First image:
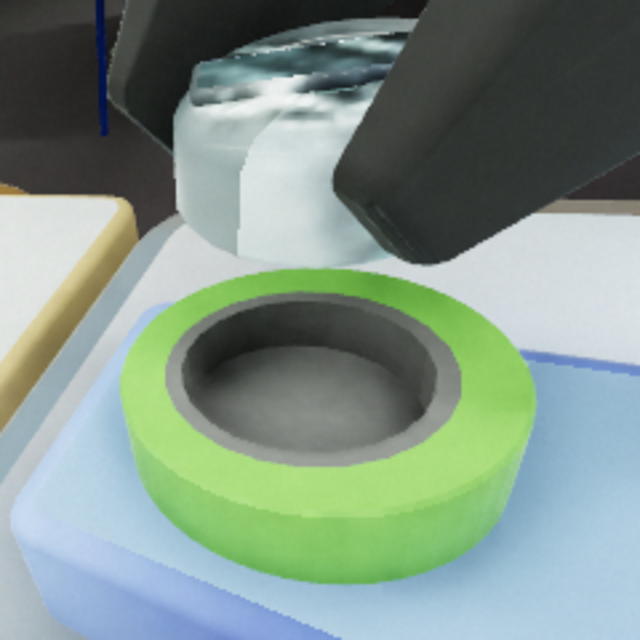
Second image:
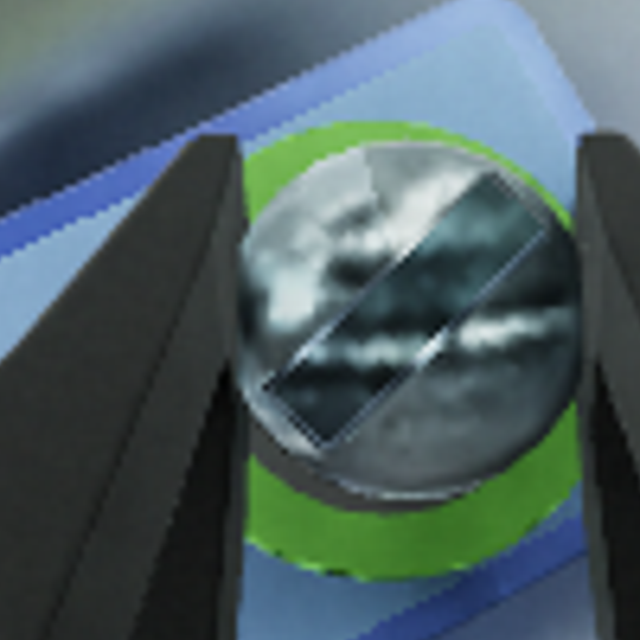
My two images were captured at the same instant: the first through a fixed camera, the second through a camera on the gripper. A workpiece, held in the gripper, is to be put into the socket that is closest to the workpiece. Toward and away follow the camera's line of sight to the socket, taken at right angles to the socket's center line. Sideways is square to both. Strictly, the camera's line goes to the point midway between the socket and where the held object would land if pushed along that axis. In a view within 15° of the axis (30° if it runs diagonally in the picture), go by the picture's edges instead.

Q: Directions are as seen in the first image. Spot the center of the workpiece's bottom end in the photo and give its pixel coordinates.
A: (313, 190)

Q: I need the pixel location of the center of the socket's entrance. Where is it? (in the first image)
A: (298, 368)

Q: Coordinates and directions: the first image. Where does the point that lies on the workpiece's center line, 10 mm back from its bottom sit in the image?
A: (326, 85)

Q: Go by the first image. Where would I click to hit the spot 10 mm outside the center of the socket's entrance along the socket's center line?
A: (298, 298)

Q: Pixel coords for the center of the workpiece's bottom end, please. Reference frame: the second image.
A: (409, 332)

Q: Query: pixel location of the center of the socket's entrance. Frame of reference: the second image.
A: (383, 345)

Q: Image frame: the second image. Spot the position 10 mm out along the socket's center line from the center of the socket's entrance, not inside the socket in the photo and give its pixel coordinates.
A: (393, 329)

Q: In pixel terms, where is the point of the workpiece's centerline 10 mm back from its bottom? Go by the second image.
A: (409, 313)

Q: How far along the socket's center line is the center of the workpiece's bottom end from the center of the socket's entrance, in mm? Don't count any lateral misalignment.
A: 22 mm

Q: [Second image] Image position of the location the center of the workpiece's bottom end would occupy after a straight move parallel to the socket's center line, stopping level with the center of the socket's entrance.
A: (385, 366)

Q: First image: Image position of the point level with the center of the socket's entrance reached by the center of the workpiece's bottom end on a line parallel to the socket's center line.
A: (309, 360)

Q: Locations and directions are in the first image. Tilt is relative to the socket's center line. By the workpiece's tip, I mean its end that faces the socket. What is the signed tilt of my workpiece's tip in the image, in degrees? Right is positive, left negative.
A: -4°

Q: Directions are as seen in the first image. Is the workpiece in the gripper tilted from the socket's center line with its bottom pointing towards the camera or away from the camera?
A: Away

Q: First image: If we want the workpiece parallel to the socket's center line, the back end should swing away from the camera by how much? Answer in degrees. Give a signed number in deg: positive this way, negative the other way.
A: +3

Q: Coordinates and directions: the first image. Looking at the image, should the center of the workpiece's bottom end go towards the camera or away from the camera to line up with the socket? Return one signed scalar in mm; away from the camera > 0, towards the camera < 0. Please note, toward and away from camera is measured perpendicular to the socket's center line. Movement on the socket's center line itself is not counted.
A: -1

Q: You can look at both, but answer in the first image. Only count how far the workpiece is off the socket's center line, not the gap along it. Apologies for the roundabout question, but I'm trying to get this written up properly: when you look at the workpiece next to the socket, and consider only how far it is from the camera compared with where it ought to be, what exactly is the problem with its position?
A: It's too far from the camera

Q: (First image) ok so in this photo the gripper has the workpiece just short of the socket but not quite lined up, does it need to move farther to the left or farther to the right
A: farther to the left

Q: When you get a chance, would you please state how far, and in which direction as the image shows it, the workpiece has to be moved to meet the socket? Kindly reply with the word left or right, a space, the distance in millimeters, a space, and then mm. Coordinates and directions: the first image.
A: left 1 mm
